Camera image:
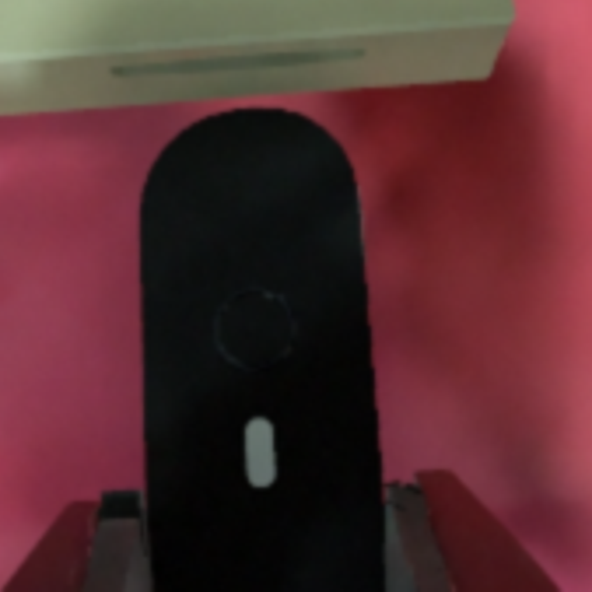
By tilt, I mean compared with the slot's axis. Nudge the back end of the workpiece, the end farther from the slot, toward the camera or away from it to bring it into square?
Away from it
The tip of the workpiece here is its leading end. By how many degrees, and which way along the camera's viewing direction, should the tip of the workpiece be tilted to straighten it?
1.9° toward the camera
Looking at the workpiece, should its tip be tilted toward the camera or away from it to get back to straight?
toward
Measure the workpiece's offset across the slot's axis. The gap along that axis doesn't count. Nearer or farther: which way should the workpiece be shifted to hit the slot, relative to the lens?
Nearer
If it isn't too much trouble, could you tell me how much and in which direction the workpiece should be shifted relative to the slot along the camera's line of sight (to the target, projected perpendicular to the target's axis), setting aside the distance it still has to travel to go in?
8.3 mm toward the camera
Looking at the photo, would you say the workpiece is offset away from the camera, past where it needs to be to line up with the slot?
Yes
